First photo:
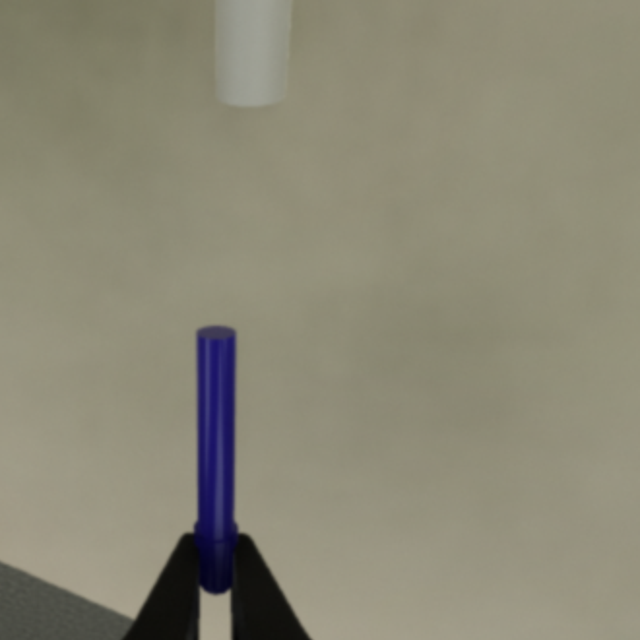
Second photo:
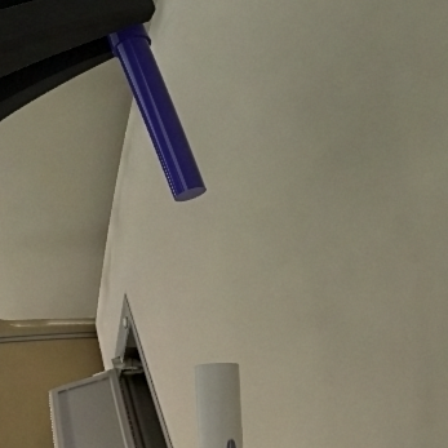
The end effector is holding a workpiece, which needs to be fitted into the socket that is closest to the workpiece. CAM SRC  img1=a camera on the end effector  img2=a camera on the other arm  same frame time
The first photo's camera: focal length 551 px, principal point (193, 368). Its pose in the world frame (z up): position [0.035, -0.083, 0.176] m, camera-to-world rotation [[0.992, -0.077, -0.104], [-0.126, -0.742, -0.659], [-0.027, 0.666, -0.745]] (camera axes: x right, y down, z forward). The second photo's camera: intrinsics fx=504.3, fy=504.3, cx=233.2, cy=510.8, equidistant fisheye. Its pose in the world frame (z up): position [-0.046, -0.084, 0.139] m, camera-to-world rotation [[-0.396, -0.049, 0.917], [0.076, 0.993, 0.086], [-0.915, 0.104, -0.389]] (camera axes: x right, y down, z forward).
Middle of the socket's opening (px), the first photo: (250, 95)
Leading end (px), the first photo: (216, 332)
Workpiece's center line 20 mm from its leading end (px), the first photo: (216, 447)
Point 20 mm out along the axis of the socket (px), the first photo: (246, 246)
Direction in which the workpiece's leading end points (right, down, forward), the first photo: [-0.02, -0.92, -0.40]
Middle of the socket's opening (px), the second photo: (216, 365)
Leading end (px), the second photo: (190, 194)
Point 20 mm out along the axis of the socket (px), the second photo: (211, 261)
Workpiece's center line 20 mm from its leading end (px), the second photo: (156, 107)
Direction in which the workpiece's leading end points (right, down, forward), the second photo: [0.32, 0.90, 0.29]
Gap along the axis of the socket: 31.4 mm
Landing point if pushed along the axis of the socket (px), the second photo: (197, 362)
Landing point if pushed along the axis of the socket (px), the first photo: (213, 110)
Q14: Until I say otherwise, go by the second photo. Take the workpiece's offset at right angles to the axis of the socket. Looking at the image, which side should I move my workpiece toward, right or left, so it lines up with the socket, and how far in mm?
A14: Right, 3.3 mm
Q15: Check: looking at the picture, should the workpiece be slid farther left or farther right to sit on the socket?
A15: Farther right
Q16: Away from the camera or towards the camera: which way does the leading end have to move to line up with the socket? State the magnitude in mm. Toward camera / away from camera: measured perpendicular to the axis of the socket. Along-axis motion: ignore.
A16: 6.0 mm away
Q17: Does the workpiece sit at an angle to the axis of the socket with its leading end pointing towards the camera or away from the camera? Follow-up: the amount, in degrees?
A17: 7° away
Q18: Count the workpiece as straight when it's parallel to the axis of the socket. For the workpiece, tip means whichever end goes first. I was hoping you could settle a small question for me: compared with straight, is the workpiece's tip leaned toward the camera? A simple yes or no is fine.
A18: No
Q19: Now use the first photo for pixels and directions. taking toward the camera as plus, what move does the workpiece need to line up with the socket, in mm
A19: -5.4 mm
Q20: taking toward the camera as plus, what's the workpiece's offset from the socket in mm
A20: +5.4 mm
